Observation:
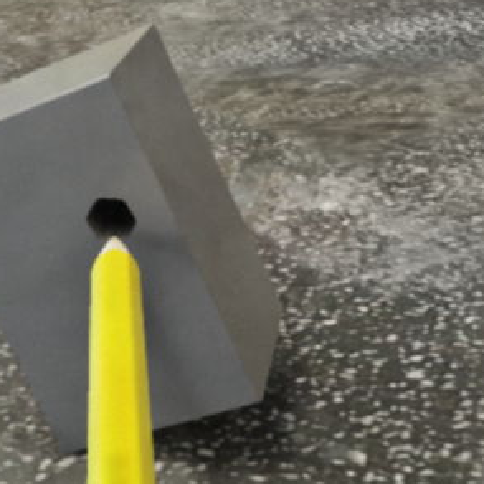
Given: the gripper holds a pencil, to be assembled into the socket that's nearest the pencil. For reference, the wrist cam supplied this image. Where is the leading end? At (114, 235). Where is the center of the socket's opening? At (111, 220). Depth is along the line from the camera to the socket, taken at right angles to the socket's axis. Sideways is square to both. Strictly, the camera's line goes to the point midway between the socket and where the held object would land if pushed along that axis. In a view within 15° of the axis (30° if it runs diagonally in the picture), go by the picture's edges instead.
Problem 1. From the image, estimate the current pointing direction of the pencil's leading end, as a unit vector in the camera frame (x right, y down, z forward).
[-0.01, -0.31, 0.95]
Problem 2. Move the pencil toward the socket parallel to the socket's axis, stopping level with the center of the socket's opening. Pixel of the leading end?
(115, 233)
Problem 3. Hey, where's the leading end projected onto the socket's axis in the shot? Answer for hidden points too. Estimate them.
(110, 221)
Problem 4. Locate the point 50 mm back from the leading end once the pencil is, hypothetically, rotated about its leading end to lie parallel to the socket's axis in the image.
(18, 397)
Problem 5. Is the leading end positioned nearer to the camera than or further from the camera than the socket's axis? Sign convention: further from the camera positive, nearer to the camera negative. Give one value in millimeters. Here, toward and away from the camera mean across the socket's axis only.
1.8
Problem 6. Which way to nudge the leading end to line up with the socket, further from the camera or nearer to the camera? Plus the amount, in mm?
Nearer, 1.8 mm
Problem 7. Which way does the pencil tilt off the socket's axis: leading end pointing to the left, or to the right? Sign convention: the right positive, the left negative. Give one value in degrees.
-12
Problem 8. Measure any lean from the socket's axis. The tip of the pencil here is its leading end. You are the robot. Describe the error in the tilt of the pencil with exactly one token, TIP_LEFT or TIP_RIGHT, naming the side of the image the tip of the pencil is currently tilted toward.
TIP_LEFT
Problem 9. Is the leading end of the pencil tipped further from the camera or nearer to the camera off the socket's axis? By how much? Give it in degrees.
Further, 9 deg
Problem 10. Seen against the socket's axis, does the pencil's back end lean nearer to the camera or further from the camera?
Nearer
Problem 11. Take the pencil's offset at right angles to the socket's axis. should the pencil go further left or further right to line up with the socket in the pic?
further left
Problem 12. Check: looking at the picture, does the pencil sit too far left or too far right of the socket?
Too far right
